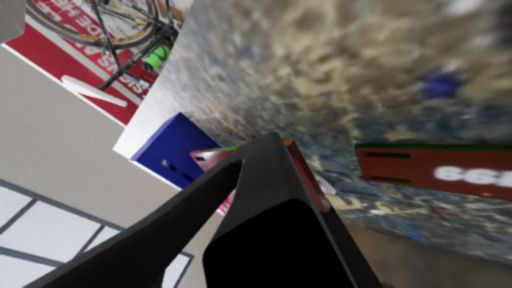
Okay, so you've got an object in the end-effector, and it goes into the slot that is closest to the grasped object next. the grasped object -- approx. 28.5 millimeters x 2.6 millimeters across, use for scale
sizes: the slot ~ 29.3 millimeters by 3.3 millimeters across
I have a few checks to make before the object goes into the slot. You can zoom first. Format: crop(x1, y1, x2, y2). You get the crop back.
crop(140, 48, 380, 288)
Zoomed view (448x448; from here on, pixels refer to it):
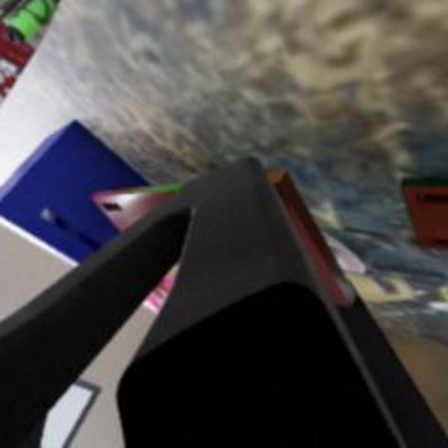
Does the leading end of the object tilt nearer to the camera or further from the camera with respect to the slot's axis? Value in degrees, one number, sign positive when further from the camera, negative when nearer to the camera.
1
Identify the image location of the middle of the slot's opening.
x=73, y=231
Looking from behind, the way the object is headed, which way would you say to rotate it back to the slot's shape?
Counterclockwise.
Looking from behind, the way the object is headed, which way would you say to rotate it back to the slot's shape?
Counterclockwise.
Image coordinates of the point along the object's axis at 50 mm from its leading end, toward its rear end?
x=207, y=234
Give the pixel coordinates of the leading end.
x=120, y=225
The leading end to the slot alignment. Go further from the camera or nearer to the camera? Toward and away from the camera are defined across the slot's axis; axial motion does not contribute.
Nearer
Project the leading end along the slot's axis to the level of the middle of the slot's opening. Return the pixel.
x=87, y=221
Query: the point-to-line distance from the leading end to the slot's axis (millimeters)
7.0 mm
